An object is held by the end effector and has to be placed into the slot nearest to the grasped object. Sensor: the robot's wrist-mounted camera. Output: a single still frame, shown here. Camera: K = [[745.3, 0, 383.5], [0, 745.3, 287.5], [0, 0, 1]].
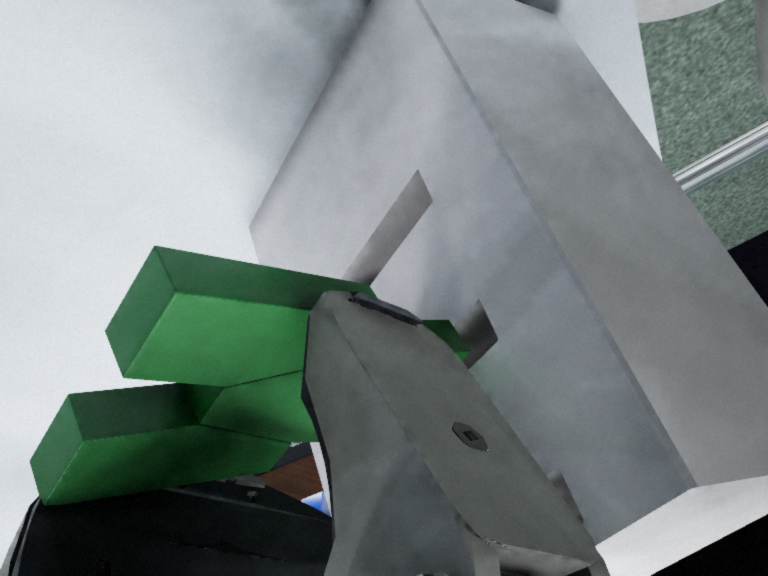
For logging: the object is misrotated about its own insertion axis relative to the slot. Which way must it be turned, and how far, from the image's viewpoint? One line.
clockwise 8 degrees
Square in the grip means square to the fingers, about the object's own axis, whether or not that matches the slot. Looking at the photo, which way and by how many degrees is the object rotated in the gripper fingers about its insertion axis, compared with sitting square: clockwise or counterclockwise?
counterclockwise, 9°
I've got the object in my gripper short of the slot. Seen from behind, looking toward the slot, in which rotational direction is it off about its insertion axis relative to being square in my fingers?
Counter-clockwise
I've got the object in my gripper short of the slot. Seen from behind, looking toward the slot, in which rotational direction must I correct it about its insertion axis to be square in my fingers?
Clockwise
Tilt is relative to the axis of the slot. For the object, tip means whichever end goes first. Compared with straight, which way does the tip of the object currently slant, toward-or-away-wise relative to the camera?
Away from the camera
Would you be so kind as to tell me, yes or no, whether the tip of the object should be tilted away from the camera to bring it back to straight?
No
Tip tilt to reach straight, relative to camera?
13° toward the camera.
